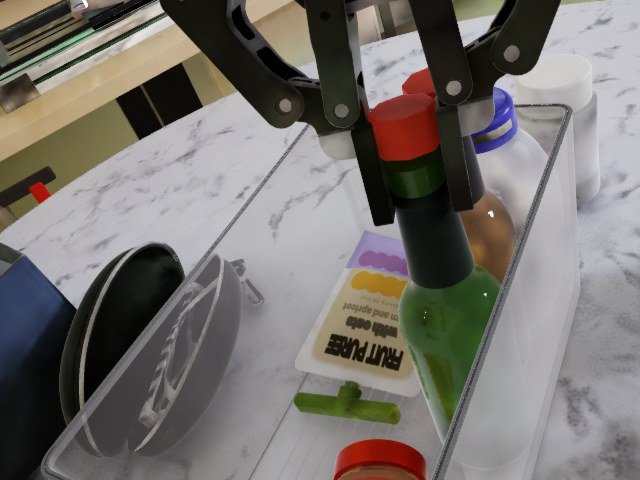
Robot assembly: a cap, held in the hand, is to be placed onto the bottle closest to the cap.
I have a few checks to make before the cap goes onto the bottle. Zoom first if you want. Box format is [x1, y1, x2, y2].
[340, 80, 470, 210]
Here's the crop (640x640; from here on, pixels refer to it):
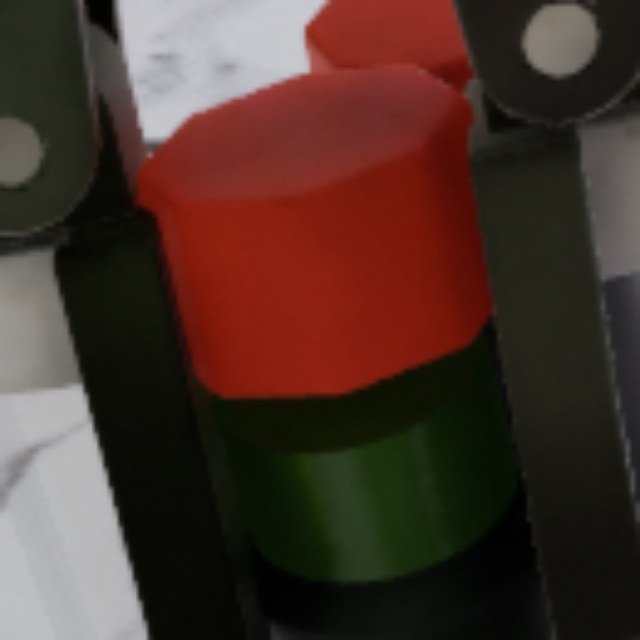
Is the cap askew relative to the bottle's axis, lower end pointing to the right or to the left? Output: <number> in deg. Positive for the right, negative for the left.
-1.7
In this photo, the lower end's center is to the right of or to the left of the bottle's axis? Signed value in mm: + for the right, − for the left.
1
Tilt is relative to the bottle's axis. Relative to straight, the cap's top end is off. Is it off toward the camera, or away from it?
away
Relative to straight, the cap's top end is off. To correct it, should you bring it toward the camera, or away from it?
toward
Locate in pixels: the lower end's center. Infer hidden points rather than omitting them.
[342, 318]
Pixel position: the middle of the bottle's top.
[347, 369]
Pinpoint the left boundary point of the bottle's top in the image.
[212, 407]
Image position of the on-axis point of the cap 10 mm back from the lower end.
[313, 190]
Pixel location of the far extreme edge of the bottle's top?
[328, 297]
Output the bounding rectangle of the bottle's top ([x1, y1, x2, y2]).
[213, 288, 483, 454]
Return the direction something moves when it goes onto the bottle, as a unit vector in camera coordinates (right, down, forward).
[0.31, 0.73, 0.61]
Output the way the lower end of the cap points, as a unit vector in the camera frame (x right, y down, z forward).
[0.28, 0.82, 0.51]
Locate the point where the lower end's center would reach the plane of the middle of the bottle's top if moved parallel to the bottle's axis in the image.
[355, 368]
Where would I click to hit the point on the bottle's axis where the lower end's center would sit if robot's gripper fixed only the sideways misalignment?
[334, 319]
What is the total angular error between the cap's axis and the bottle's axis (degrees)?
7.9 deg
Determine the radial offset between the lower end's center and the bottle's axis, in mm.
1 mm
